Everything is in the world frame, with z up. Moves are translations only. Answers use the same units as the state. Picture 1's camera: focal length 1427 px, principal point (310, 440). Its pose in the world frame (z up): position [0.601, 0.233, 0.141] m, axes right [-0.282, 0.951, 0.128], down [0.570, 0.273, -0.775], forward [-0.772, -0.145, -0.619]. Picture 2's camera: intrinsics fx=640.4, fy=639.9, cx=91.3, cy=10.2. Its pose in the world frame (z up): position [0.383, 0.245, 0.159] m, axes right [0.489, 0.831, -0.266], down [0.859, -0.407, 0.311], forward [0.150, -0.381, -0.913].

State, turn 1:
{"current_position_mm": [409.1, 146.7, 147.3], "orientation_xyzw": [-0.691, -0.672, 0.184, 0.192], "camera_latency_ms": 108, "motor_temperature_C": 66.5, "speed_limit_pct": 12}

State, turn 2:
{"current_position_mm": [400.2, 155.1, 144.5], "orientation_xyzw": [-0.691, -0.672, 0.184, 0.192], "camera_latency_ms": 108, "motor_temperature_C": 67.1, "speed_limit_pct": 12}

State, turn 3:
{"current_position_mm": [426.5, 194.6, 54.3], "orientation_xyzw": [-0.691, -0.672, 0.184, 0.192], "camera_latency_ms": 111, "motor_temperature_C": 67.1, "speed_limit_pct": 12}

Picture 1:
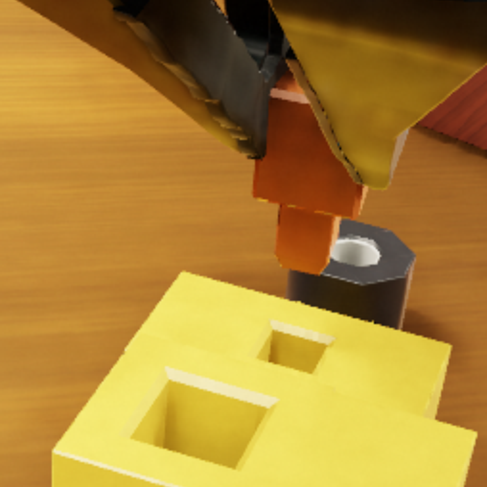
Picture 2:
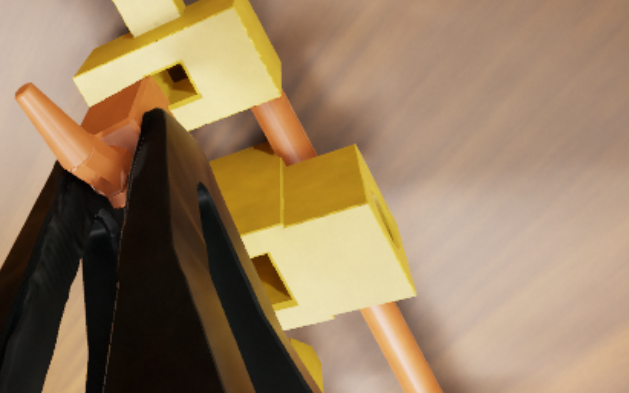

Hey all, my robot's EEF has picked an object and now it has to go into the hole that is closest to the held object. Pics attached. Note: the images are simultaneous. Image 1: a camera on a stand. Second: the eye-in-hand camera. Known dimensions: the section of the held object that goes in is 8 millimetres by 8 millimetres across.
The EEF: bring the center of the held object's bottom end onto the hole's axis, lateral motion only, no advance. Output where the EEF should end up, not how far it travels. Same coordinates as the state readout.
[431.9, 196.0, 54.3]

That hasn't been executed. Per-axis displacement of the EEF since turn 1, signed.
[17.4, 47.9, -93.0]

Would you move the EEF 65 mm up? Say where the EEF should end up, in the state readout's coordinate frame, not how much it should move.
[426.5, 194.6, 119.3]

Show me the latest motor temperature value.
67.1 C
